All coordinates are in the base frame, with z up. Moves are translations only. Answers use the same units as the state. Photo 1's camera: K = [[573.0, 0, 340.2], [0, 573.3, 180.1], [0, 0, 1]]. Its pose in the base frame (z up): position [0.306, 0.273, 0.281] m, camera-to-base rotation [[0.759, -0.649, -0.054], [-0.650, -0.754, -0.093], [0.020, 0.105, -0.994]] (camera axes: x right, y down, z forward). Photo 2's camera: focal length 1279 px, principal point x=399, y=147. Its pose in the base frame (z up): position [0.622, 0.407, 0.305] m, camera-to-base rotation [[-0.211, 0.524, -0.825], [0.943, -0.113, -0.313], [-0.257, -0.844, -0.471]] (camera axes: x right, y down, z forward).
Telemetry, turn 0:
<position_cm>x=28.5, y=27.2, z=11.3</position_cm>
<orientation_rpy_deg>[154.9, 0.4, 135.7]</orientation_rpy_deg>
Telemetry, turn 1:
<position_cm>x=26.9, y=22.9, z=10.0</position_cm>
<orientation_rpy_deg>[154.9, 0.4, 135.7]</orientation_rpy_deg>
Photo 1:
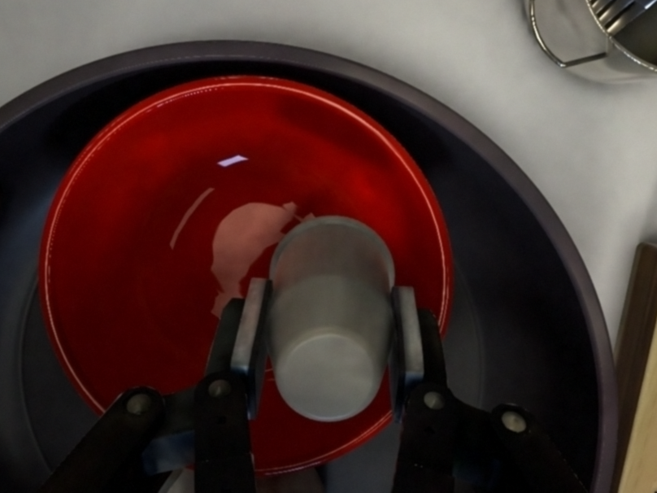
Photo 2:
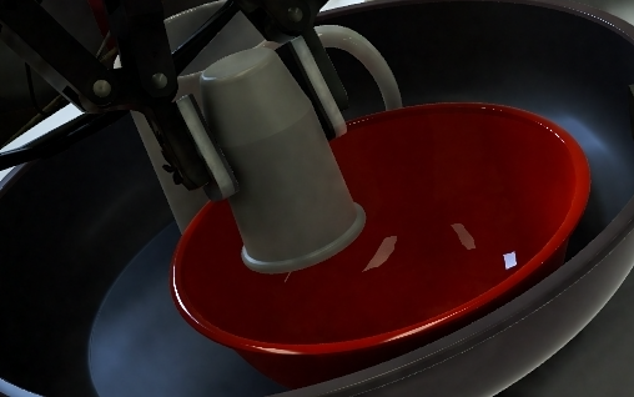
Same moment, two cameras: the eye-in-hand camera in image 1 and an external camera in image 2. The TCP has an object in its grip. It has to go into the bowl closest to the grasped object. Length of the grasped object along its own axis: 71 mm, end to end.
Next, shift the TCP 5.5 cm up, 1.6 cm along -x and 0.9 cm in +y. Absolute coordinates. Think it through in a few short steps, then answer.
Now at x=26.9, y=22.9, z=10.0
Move by x=-1.6, y=0.9, z=5.5
x: 26.9 - 1.6 = 25.3
y: 22.9 + 0.9 = 23.8
z: 10.0 + 5.5 = 15.5
Answer: x=25.3, y=23.8, z=15.5
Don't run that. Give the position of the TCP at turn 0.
x=28.5, y=27.2, z=11.3
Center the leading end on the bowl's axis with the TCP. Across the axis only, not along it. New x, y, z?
x=23.9, y=24.6, z=10.0
